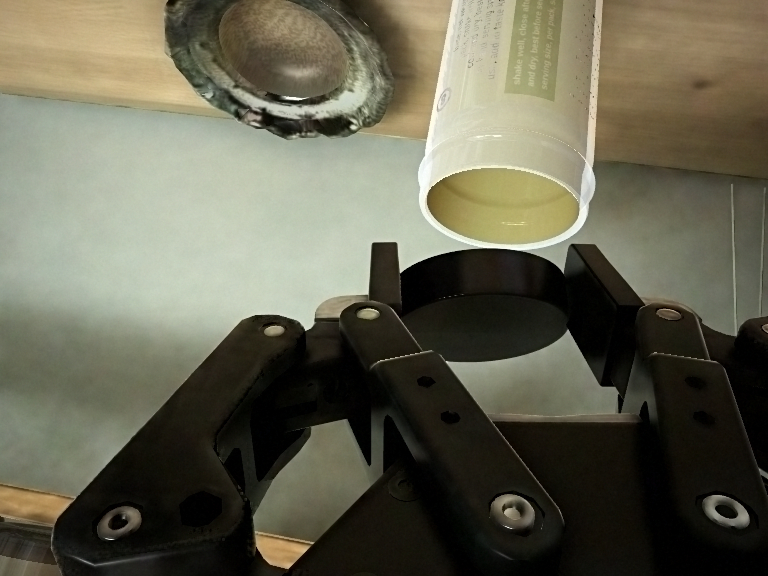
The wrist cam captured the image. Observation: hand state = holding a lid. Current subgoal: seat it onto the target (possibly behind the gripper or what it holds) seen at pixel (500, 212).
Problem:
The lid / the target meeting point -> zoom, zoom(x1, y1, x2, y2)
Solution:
zoom(380, 70, 690, 380)
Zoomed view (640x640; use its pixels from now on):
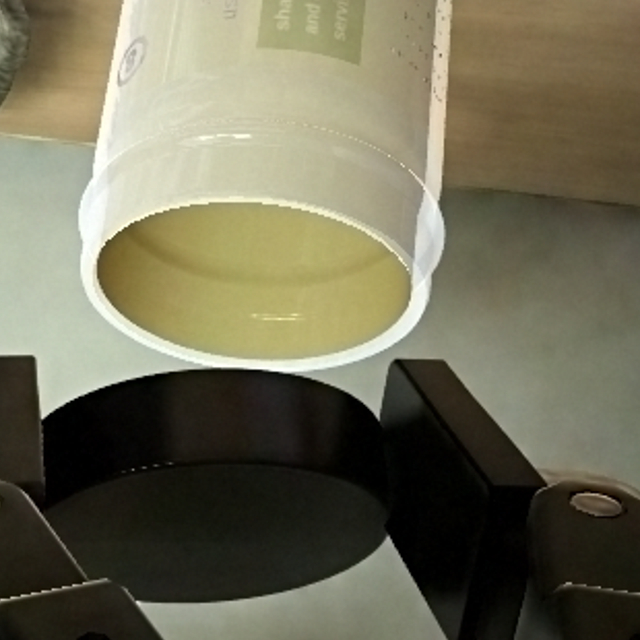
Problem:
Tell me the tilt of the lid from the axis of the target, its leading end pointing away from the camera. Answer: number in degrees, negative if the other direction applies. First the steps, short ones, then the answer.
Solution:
If it were straight, the lid would be seen about 67° from end-on
It's seen about 64° from end-on
Its back end leans 67 - 64 = 3° towards the camera, so its leading end points away from the camera
Answer: 3
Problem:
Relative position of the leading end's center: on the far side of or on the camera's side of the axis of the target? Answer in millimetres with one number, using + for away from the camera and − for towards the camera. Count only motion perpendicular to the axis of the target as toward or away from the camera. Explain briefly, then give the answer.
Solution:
Leading end at (197, 458), target at (248, 294)
Gap along the axis ≈ 16.9 mm
Pushed straight on, it lands at (210, 352)
Its miss has a component of 62.1 px away from the camera
Scale that way ≈ 3.51 px/mm
Offset = 62.1 / 3.51 = 17.7 mm
Answer: 17.7
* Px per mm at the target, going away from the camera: 3.9
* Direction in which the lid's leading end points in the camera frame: [0.00, -0.89, 0.45]
